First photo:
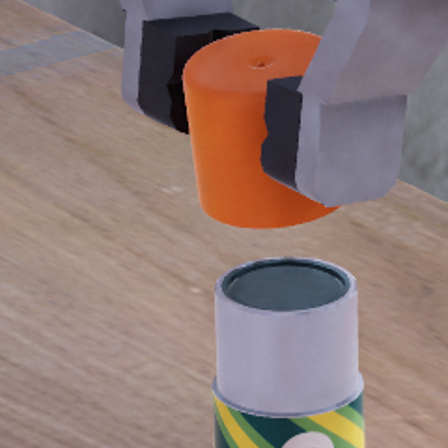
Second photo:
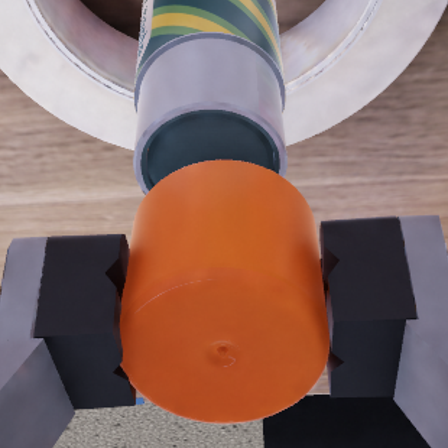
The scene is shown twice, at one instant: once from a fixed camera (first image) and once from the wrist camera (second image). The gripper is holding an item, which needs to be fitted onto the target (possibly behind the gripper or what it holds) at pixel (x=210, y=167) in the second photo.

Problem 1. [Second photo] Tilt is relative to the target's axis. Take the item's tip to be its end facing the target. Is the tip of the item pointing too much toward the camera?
No

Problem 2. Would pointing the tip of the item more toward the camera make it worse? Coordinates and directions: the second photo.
No

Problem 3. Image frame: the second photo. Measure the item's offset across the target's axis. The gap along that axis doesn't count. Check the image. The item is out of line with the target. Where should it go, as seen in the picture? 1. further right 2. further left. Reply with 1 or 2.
2
